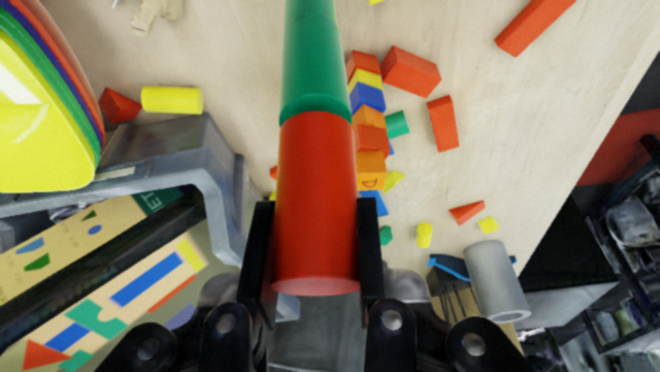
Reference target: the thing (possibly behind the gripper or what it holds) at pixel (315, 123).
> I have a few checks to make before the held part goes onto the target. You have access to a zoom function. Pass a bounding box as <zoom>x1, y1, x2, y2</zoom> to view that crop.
<zoom>150, 32, 490, 372</zoom>
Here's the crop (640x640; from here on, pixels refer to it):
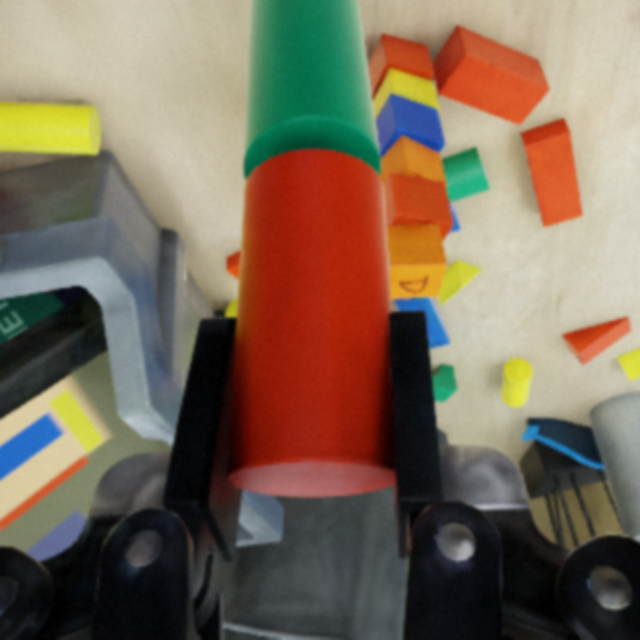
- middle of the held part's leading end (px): (314, 193)
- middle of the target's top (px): (312, 172)
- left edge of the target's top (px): (243, 176)
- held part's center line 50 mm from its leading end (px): (314, 425)
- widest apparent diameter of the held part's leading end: 139 px
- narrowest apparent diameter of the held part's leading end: 83 px
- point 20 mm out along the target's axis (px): (316, 244)
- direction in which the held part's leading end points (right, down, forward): [-0.02, -0.88, 0.47]
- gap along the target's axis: 4.2 mm
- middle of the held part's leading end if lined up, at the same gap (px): (313, 187)
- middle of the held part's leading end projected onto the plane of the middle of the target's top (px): (314, 178)

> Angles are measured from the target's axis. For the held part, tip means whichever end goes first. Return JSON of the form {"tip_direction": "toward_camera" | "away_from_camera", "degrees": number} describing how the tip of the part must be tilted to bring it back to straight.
{"tip_direction": "away_from_camera", "degrees": 8}

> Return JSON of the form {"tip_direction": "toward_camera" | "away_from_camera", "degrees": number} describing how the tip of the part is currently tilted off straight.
{"tip_direction": "toward_camera", "degrees": 8}

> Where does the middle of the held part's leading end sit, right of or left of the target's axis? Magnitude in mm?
right, 0.2 mm

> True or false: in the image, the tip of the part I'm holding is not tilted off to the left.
True

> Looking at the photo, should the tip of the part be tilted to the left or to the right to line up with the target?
To the left.
